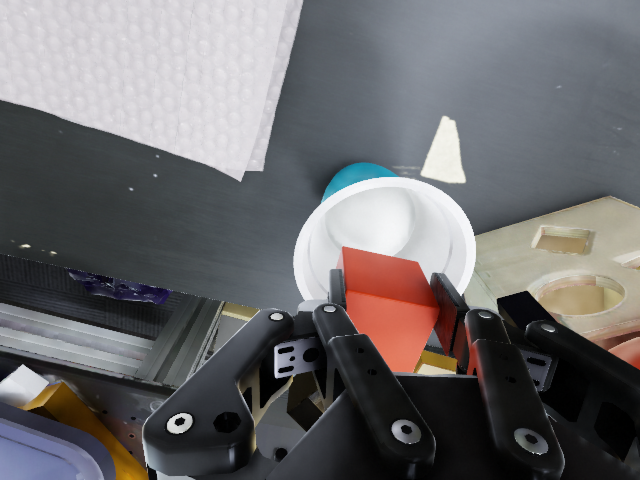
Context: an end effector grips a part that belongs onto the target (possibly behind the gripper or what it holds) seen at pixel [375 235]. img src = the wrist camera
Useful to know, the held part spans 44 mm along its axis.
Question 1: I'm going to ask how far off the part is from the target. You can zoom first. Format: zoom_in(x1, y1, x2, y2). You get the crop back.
zoom_in(280, 180, 460, 360)
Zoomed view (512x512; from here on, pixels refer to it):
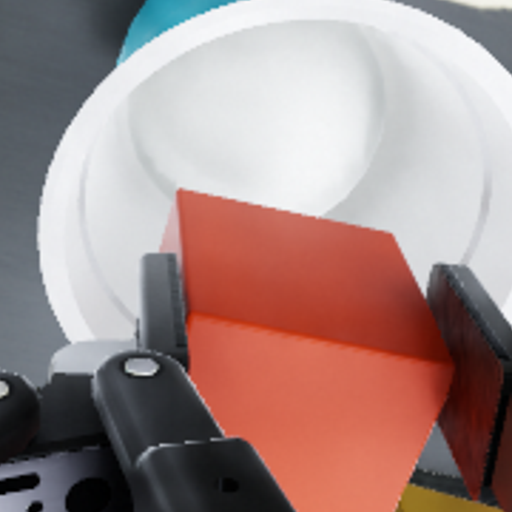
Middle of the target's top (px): [270, 157]
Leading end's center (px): [254, 301]
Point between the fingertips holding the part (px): [296, 306]
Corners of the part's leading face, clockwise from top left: [176, 185], [394, 231], [324, 406], [124, 367]
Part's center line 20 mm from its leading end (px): [266, 361]
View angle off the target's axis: 25.6°
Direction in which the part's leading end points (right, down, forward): [0.02, -0.43, 0.90]
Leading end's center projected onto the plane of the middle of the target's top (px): [233, 208]

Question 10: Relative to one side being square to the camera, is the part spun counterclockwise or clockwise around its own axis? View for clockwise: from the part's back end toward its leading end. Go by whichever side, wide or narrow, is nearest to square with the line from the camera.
Clockwise

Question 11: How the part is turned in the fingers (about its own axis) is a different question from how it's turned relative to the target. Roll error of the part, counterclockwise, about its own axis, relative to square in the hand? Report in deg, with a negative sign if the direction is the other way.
-10.6

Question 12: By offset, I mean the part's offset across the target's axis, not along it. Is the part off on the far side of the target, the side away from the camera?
Yes

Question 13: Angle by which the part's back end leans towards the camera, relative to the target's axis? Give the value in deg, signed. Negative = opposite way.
-0.1
